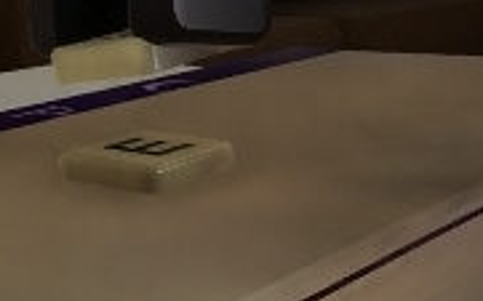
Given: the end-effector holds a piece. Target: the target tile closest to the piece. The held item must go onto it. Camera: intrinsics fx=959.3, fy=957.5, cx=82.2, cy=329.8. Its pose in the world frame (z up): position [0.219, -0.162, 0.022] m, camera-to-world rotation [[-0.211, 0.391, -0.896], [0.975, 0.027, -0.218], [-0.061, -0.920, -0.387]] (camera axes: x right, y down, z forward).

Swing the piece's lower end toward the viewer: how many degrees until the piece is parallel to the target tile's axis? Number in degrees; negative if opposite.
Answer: -2

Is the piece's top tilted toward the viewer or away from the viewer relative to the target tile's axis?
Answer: away

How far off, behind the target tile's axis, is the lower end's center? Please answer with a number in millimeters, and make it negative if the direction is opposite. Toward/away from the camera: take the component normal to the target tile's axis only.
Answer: 0

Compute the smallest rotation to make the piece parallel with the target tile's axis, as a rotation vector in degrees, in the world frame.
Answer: [-8, 1, 0]

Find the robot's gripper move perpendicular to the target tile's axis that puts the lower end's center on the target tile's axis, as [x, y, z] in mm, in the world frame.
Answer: [0.4, -0.1, 0.0]

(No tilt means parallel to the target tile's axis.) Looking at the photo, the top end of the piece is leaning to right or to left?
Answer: left

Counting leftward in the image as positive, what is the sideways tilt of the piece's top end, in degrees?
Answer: 8°

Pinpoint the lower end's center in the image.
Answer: x=144, y=67

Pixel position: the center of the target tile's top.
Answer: x=145, y=146

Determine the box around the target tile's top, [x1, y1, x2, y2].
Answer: [53, 128, 238, 168]

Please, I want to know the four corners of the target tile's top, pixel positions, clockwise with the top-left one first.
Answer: x=53, y=152, x=141, y=128, x=238, y=141, x=151, y=168

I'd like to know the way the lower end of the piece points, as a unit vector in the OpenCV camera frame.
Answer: [0.20, 0.92, 0.33]

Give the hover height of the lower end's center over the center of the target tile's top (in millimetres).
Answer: 11

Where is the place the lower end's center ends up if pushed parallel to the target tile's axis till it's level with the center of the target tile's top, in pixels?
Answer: x=147, y=145

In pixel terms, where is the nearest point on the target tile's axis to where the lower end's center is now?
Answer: x=142, y=67
